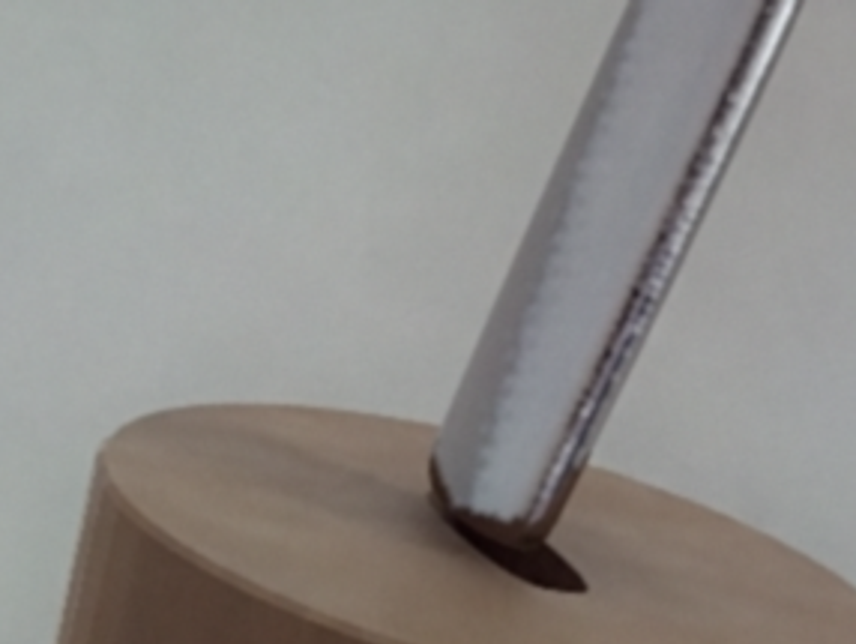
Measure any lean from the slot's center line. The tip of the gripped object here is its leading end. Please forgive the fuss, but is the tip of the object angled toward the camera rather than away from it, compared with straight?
Yes
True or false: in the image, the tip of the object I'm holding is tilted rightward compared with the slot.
False
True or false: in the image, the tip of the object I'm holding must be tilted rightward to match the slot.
True
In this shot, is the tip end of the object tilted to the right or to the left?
It's tilted to the left.
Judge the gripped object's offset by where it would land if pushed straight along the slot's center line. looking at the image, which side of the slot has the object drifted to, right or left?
left
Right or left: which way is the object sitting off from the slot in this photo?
left
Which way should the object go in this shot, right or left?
It should go right.
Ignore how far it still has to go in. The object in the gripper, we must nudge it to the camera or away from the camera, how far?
Away from the camera, 2 mm.
